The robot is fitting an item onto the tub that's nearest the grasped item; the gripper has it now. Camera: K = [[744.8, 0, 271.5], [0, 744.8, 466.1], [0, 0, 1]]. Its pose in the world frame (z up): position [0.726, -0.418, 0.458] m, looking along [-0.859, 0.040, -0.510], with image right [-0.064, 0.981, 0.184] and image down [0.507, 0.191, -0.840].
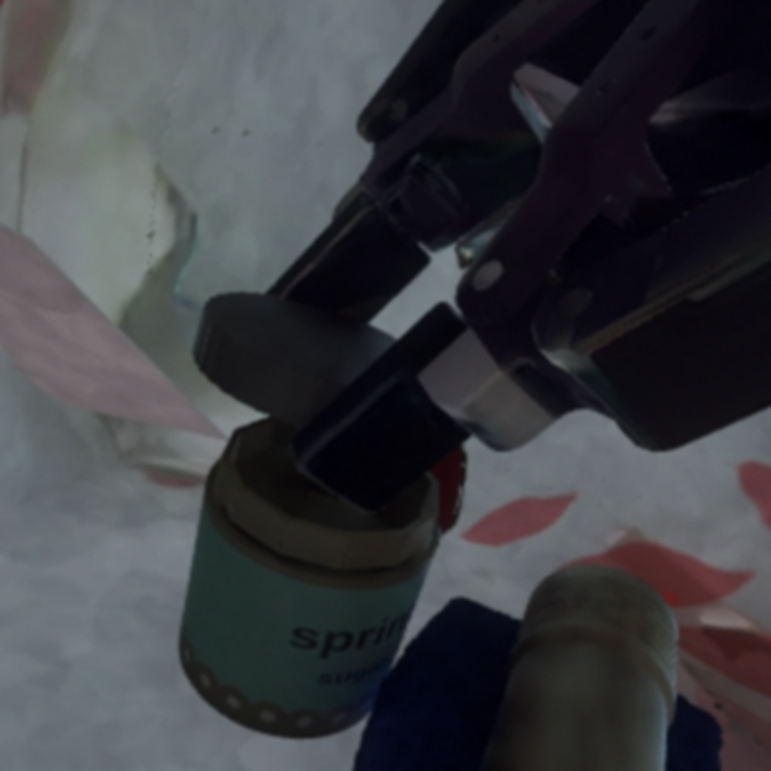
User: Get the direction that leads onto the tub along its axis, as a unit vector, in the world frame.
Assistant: [0.00, 0.00, -1.00]

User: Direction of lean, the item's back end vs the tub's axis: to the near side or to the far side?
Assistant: Far side

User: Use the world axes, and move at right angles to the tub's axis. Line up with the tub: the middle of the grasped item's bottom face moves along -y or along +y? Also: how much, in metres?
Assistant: 0.007 m +y

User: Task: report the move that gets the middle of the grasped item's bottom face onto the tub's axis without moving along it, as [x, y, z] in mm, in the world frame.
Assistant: [19.6, 7.1, 0.0]

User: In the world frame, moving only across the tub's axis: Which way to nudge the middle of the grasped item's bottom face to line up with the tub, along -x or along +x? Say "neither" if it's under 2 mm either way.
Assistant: +x

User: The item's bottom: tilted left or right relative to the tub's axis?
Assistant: Left

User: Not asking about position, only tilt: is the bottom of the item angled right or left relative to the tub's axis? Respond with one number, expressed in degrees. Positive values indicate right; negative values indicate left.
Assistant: -5

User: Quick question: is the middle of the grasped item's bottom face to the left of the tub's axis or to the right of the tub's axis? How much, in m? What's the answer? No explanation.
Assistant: 0.009 m left

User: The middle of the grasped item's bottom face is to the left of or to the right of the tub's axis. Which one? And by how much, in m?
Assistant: 0.009 m left

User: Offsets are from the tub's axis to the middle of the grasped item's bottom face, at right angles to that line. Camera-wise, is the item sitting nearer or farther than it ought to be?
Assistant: farther

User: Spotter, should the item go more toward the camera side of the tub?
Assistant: Yes
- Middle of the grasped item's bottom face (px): [306, 381]
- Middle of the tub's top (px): [332, 468]
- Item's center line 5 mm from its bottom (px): [314, 359]
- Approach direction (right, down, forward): [-0.18, 0.84, 0.51]
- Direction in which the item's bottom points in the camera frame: [-0.28, 0.85, 0.45]
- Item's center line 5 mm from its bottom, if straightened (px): [311, 359]
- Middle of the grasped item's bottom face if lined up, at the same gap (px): [341, 432]
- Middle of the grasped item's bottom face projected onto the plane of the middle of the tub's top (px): [299, 415]
